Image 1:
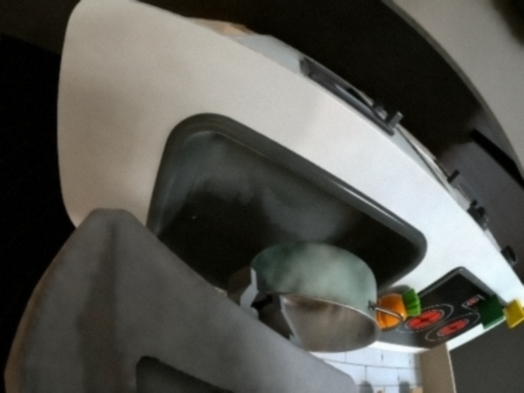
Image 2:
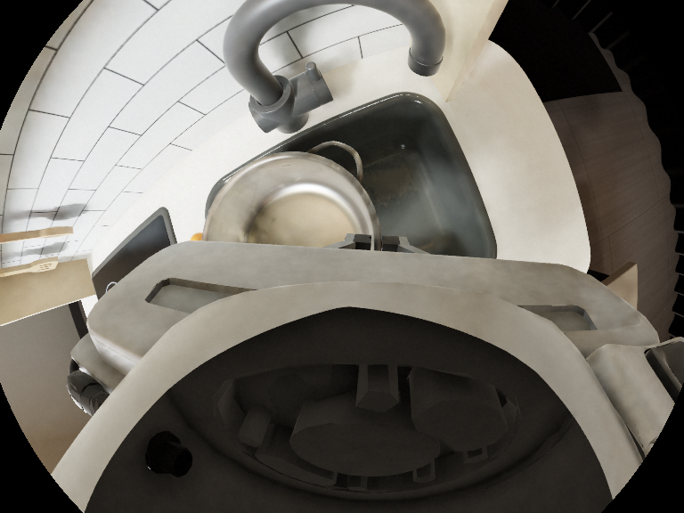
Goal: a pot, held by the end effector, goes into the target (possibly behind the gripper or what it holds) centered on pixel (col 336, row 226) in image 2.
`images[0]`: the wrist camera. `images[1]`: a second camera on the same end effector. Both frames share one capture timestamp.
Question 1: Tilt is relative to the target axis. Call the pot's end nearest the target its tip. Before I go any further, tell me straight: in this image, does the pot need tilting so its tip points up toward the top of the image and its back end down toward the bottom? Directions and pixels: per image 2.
Yes

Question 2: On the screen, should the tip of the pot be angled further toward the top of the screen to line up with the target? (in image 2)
Yes

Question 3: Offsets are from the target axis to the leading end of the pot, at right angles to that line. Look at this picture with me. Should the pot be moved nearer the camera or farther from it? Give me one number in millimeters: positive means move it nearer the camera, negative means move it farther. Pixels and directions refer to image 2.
+29 mm

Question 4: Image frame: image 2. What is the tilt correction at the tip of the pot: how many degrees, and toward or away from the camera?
5.2° toward the camera

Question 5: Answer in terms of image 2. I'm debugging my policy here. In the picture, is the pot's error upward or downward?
Downward
